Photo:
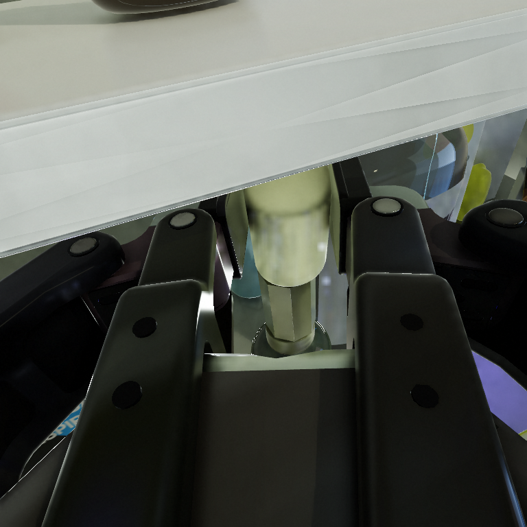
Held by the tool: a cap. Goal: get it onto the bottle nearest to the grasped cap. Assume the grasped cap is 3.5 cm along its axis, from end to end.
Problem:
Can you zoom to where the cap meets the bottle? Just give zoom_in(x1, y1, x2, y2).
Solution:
zoom_in(190, 130, 400, 340)
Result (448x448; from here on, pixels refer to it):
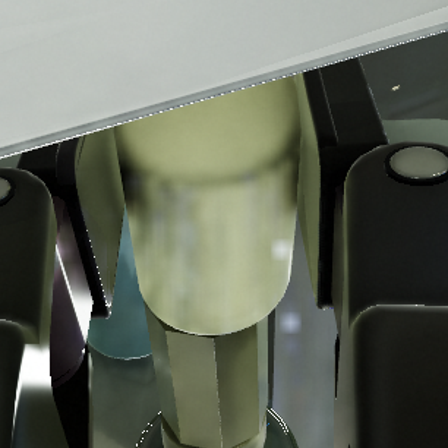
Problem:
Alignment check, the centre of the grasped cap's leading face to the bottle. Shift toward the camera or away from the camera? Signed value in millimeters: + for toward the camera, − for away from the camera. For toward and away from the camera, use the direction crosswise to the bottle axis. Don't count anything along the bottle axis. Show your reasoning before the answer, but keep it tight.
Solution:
Lower end at (214, 274), bottle at (205, 293)
Gap along the axis ≈ 4.1 mm
Pushed straight on, it lands at (215, 292)
Its miss has a component of 0.6 px away from the camera
Scale that way ≈ 4.09 px/mm
Offset = 0.6 / 4.09 = 0.1 mm
Answer: 0.1
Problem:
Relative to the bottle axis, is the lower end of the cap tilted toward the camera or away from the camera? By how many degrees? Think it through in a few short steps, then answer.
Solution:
If it were straight, the cap would be seen about 48° from end-on
It's seen about 37° from end-on
Its rear end leans 48 - 37 = 11° toward the camera, so its lower end points away from the camera
Answer: Away, 11°
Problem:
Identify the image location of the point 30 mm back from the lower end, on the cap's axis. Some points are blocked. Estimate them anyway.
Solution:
(203, 138)
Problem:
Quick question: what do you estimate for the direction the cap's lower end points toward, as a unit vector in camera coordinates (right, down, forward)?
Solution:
[0.11, 0.59, 0.80]
